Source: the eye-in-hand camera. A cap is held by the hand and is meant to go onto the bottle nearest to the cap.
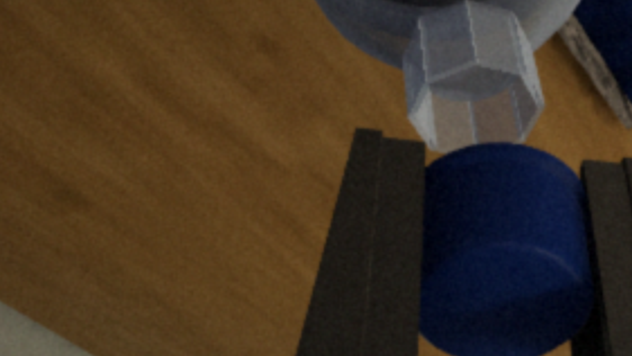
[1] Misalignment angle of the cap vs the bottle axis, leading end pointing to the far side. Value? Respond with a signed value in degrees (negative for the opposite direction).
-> 7
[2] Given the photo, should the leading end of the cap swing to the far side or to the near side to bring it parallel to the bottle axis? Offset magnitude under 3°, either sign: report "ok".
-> Near side
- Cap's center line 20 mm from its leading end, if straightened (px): (511, 306)
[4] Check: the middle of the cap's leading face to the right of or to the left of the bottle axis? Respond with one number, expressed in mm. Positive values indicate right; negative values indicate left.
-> 0.5
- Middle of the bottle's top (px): (476, 112)
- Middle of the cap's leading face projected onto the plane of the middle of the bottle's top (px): (478, 103)
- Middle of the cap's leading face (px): (496, 216)
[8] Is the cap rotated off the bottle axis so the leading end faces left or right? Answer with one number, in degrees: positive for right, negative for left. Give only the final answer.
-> 4
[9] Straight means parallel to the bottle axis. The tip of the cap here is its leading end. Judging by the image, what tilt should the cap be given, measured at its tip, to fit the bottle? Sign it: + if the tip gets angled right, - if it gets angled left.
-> -4°
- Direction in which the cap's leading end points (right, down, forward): [-0.07, -0.67, 0.74]
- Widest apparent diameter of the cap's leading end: 187 px
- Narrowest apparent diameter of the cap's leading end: 137 px
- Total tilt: 8°
